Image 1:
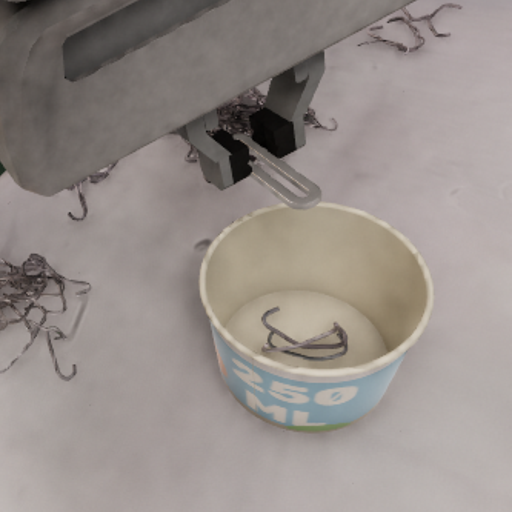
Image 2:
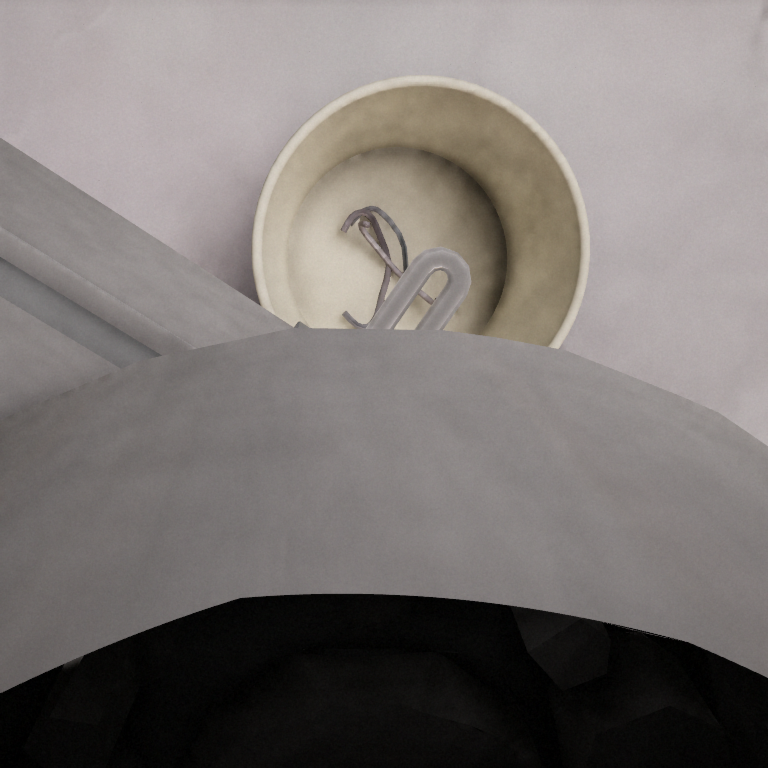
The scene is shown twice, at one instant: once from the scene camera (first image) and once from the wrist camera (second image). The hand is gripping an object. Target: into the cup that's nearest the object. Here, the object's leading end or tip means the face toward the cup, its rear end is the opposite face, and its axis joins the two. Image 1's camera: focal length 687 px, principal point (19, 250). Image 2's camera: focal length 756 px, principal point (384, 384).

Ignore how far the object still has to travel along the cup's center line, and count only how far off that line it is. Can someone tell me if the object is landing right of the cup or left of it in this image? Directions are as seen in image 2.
It's landing left of it.
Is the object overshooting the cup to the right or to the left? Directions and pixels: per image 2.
left
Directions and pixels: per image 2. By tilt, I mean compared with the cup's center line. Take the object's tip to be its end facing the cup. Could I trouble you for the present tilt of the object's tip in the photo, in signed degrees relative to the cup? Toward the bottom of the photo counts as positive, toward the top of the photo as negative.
-8°
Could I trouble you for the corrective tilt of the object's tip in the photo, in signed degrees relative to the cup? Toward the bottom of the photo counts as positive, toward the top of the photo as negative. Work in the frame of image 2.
+8°
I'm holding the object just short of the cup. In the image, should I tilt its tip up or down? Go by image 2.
Down
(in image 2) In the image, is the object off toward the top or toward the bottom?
Bottom
